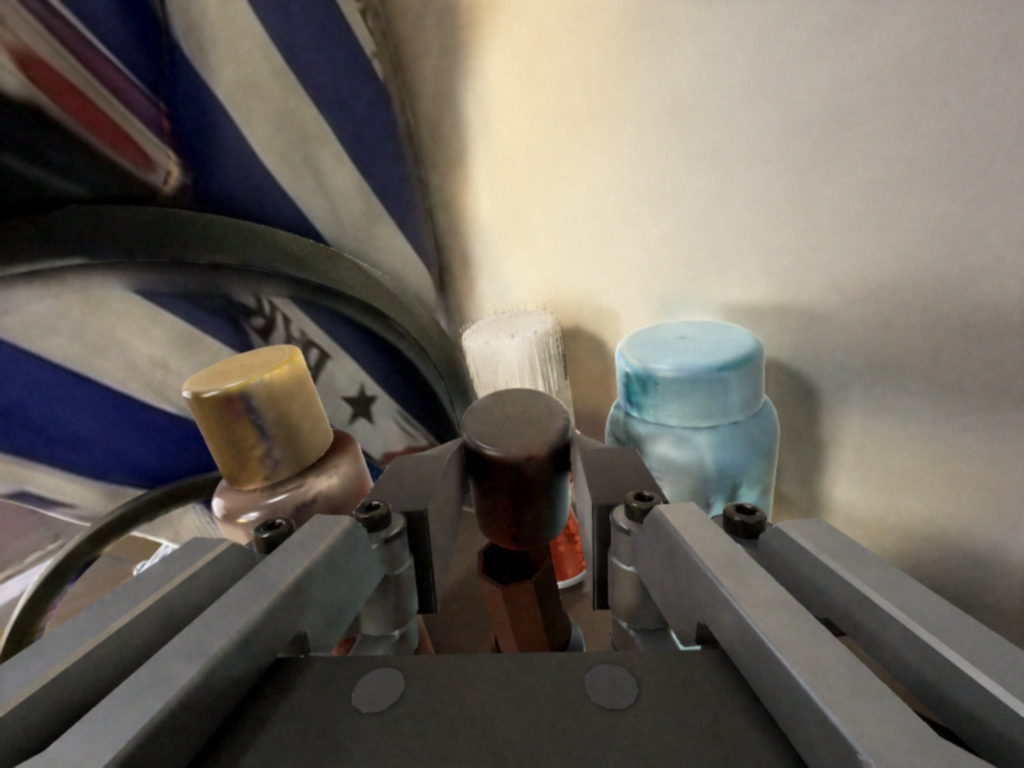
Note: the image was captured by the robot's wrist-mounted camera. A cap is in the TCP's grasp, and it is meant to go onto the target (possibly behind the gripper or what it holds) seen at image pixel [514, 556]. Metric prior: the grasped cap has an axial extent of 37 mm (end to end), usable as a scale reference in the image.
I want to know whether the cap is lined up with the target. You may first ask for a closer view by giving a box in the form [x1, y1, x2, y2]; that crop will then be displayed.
[430, 370, 700, 640]
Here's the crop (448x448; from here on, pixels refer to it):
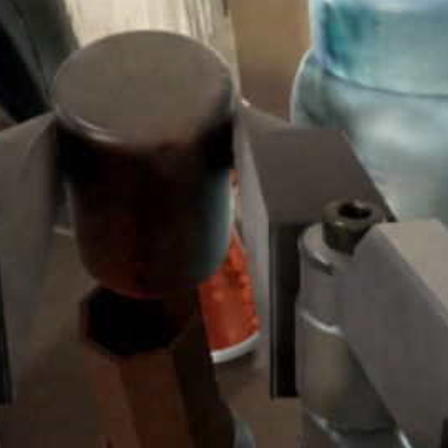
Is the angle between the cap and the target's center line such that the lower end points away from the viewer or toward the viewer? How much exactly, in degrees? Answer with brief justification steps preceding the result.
Lower end at [152, 232]
30 mm back along its center line: [141, 110]
If it were straight, that would be at [120, 94]
The difference has a component of 17.1 px toward the viewer
At about 2.97 px/mm, that's 17.1 / 2.97 = 5.8 mm
Its back end leans asin(5.8 / 30) = 11° that way, so its lower end points away from the viewer
Answer: 11° away
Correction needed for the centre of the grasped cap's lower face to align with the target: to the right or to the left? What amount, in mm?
5.7 mm left
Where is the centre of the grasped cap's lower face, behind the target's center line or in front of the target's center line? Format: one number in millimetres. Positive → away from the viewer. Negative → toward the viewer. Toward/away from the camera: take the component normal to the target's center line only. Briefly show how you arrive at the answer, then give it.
Lower end at [152, 232], target at [139, 308]
Gap along the axis ≈ 10.0 mm
Pushed straight on, it lands at [162, 273]
Its miss has a component of 28.5 px away from the viewer
Scale that way ≈ 3.88 px/mm
Offset = 28.5 / 3.88 = 7.3 mm
Answer: +7.3
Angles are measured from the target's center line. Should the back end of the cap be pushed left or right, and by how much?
Left, 5°
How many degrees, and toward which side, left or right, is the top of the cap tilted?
5 degrees, right
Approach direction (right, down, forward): [0.19, 0.90, 0.40]
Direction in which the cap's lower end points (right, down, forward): [0.07, 0.82, 0.56]
